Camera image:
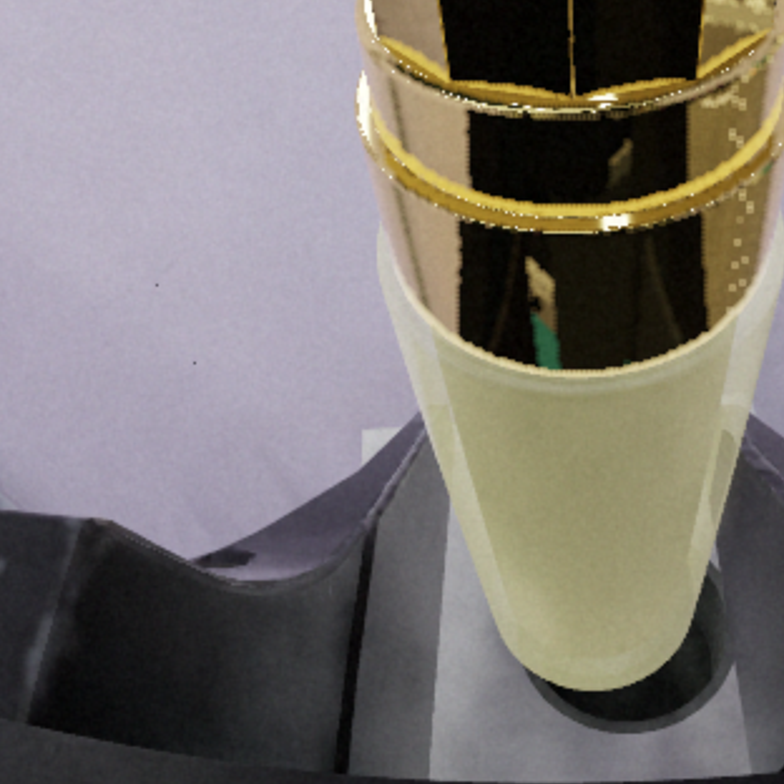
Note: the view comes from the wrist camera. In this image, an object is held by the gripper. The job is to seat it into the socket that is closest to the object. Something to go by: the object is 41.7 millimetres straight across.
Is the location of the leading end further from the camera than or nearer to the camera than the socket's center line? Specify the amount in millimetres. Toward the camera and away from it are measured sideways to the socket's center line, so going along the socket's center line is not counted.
further, 4.0 mm
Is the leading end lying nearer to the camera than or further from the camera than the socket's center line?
further
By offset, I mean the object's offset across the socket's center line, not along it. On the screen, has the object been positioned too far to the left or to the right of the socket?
It has been positioned too far to the left.
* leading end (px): (593, 596)
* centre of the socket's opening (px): (627, 626)
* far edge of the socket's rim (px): (624, 537)
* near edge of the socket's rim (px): (631, 722)
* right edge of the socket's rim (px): (726, 622)
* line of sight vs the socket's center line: 17.8°
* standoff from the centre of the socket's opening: 9.1 mm
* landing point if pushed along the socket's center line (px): (594, 610)
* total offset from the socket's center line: 8.1 mm
